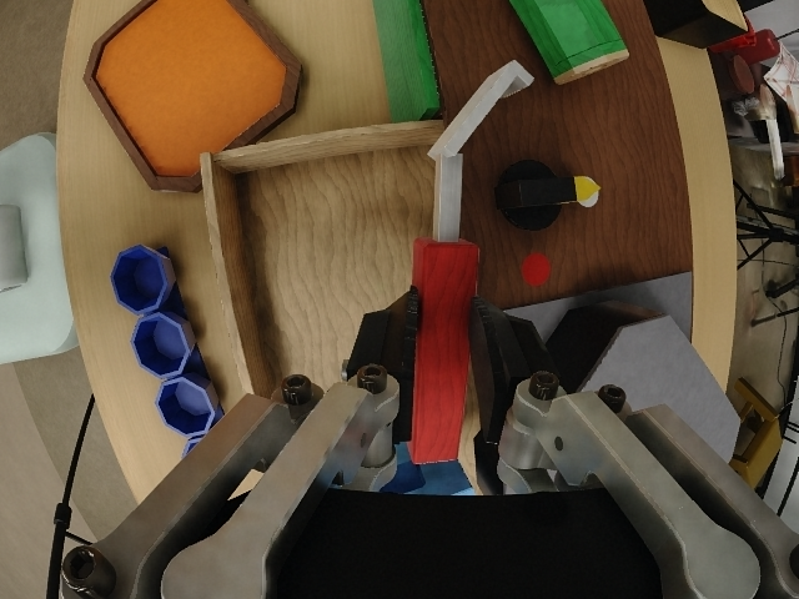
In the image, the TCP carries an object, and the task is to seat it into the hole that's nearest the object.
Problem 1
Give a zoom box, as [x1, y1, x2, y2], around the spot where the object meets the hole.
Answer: [280, 280, 570, 570]
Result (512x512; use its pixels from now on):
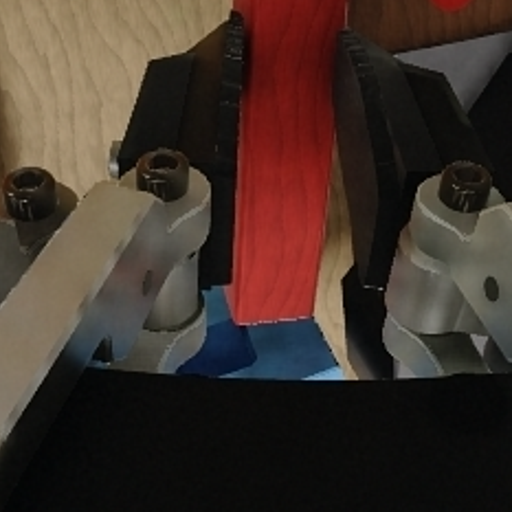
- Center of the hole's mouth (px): [208, 351]
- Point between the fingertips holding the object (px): [285, 36]
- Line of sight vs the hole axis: 54°
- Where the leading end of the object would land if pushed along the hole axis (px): [278, 338]
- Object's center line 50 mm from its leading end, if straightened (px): [198, 101]
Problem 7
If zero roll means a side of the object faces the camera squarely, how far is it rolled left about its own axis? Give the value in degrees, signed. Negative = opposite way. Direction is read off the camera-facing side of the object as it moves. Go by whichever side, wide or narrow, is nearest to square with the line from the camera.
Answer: -16
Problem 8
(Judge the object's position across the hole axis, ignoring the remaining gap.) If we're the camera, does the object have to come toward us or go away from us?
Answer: away from us
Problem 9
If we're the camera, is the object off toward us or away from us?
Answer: toward us
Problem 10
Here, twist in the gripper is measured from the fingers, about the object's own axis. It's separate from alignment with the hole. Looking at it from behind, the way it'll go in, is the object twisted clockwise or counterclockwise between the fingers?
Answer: counterclockwise
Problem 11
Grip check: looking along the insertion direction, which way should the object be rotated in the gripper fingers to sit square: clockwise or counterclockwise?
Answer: Clockwise
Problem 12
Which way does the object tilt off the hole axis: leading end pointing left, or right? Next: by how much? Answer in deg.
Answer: Left, 18°
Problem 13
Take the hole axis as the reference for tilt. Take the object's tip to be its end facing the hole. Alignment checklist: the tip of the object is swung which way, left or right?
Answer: left
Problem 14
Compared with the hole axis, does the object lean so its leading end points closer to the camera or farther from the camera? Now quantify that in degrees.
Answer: Farther, 8°
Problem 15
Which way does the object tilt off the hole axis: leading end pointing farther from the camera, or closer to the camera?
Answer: Farther
